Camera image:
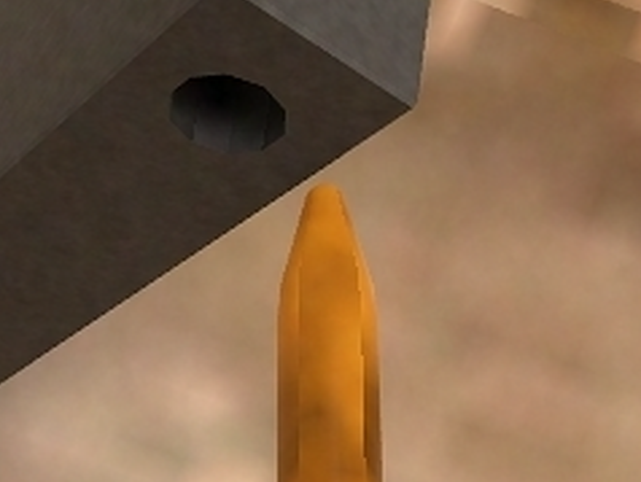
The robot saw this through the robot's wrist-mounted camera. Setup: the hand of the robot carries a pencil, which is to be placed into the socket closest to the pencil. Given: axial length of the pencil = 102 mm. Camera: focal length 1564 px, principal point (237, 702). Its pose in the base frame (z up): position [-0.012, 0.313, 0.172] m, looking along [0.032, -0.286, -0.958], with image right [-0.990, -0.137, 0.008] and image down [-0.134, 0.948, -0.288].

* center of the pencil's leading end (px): (324, 189)
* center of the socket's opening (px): (226, 115)
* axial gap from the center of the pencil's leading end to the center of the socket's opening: 0.7 cm
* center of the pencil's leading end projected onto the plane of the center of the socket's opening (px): (335, 111)
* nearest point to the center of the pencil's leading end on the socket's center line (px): (214, 192)
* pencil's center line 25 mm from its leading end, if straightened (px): (283, 474)

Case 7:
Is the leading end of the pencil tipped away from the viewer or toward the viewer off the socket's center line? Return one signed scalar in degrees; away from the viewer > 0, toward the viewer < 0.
4

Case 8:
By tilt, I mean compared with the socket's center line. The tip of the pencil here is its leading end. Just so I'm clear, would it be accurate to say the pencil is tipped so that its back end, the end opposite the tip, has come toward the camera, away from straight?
Yes

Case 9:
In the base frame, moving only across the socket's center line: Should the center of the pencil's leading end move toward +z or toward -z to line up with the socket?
-z

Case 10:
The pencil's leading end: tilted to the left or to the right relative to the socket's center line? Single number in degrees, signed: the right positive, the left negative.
-7

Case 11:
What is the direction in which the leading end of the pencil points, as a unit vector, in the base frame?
[0.13, -0.99, -0.05]

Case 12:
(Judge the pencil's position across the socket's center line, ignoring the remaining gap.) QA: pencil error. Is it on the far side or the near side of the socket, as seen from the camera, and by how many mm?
Near side, 3 mm

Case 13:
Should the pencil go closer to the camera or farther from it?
Farther
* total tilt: 8°
